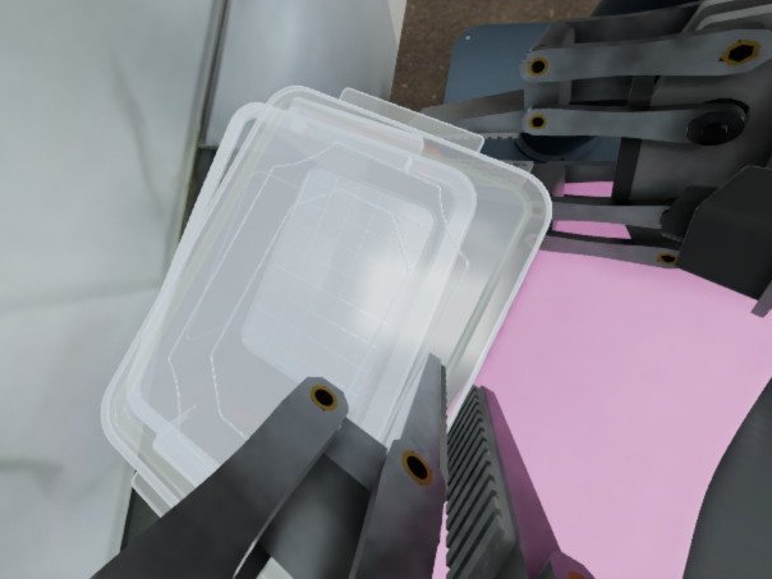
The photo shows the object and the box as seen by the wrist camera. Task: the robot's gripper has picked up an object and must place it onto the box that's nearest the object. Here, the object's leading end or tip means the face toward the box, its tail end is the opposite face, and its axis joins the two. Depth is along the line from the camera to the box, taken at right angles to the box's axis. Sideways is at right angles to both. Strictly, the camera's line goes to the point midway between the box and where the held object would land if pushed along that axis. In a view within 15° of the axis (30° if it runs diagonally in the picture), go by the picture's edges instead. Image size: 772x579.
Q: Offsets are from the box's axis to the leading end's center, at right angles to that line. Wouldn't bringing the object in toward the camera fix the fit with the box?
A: No
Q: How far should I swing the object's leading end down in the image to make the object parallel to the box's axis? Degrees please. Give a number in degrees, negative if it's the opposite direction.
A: -4
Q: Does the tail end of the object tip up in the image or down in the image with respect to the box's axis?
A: Up
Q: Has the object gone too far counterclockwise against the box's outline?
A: No
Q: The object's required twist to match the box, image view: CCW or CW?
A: CCW
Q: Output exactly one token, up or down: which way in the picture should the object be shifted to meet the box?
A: up
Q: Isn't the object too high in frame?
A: No
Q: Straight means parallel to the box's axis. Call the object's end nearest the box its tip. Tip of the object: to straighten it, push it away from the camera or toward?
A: Toward
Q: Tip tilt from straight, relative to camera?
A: 5° away from the camera.
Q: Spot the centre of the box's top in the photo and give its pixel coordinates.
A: [274, 306]
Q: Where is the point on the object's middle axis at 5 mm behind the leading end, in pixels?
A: [300, 316]
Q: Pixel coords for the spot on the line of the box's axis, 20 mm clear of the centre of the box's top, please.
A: [251, 316]
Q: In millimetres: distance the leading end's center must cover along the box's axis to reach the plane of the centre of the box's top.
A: 14.0 mm
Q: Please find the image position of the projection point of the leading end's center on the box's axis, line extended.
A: [258, 313]
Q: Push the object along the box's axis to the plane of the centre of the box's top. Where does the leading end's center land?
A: [317, 308]
